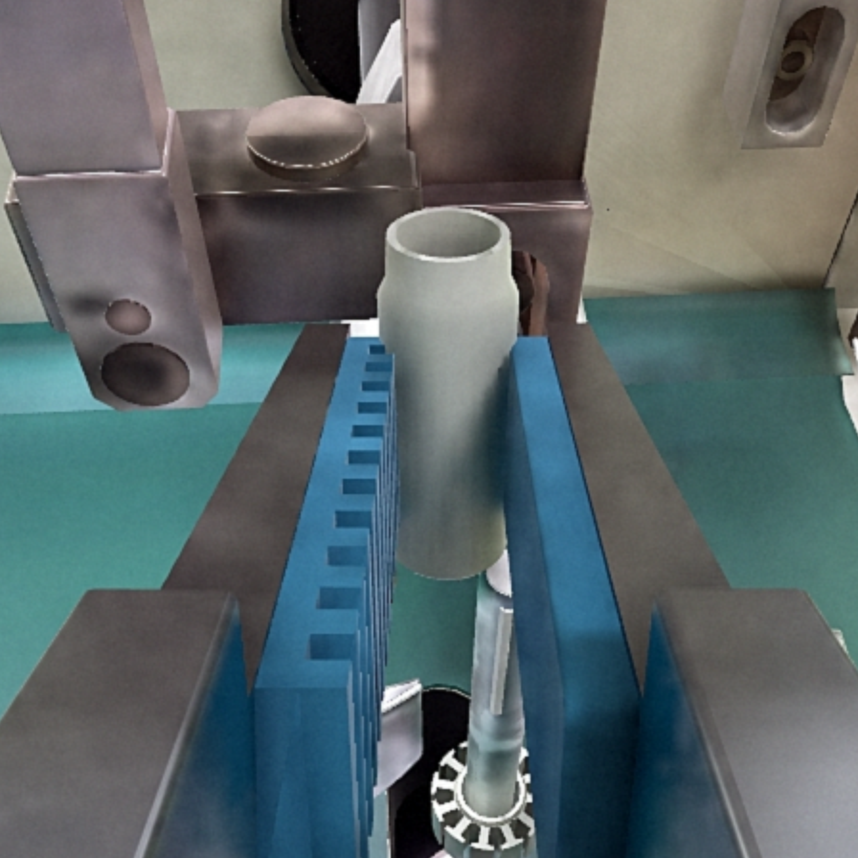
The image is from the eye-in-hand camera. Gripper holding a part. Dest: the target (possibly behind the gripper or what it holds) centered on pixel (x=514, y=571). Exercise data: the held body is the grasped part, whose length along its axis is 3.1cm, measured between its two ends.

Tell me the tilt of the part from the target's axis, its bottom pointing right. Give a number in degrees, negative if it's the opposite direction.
1.7
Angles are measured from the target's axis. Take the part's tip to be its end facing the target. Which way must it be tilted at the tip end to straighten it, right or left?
left
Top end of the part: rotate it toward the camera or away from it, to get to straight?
Toward
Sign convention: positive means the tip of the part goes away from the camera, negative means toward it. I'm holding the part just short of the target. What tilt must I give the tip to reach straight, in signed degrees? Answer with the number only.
13.6
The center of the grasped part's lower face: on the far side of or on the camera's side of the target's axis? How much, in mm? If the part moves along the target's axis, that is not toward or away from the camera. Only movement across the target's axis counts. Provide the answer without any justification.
Camera's side, 5.0 mm
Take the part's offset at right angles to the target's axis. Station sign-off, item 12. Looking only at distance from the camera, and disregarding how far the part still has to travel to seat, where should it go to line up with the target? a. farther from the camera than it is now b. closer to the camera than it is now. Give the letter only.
a
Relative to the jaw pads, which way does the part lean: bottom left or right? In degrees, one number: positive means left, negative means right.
-0.1
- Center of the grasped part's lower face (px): (447, 542)
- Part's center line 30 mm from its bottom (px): (447, 239)
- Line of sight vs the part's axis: 48.7°
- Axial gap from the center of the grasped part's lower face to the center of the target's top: 11.5 mm
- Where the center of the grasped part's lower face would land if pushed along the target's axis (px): (446, 607)
